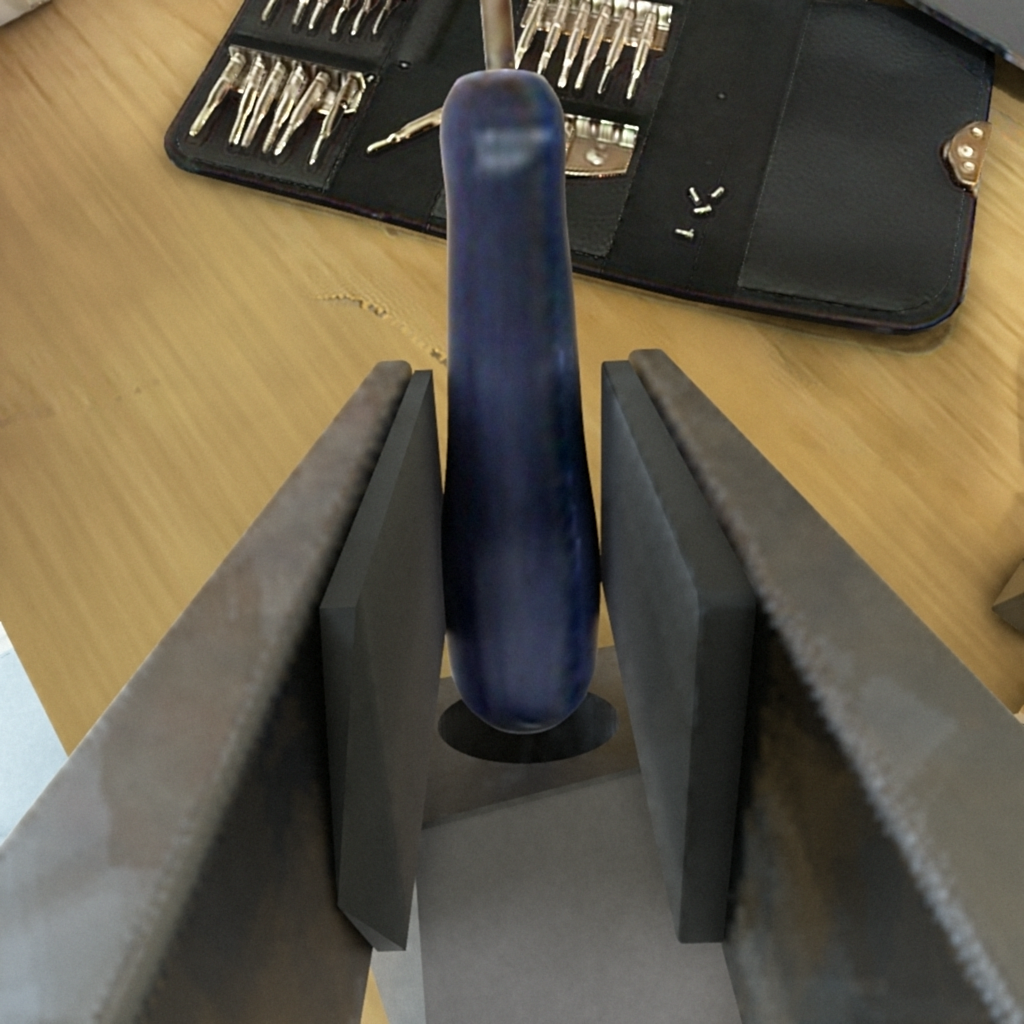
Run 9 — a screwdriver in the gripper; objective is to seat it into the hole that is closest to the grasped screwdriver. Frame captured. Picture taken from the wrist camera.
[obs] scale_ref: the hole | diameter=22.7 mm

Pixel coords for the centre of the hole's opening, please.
x=528, y=719
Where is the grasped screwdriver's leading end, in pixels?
x=526, y=716
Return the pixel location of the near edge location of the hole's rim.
x=530, y=763
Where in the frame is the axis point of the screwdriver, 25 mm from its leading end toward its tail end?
x=514, y=521
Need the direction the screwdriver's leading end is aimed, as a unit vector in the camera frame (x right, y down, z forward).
[0.06, 0.96, 0.26]
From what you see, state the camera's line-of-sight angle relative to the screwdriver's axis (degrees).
61
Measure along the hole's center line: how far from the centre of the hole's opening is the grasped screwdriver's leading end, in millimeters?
1.2 mm
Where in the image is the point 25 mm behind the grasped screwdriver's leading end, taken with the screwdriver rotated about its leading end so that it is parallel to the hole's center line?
x=517, y=516
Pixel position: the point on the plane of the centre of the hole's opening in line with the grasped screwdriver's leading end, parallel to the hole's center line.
x=526, y=725
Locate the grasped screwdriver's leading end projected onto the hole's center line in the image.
x=527, y=710
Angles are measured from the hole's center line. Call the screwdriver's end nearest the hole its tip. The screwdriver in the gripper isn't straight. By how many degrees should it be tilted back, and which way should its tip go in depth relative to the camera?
5°, tip toward the camera
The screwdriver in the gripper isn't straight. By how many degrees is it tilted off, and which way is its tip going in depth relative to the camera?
5°, tip away from the camera
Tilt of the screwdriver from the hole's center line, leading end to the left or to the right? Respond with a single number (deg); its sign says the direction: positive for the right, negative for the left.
1
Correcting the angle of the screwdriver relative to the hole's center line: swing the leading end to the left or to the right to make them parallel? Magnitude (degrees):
1 deg left
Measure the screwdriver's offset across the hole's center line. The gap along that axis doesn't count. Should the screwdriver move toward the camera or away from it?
away
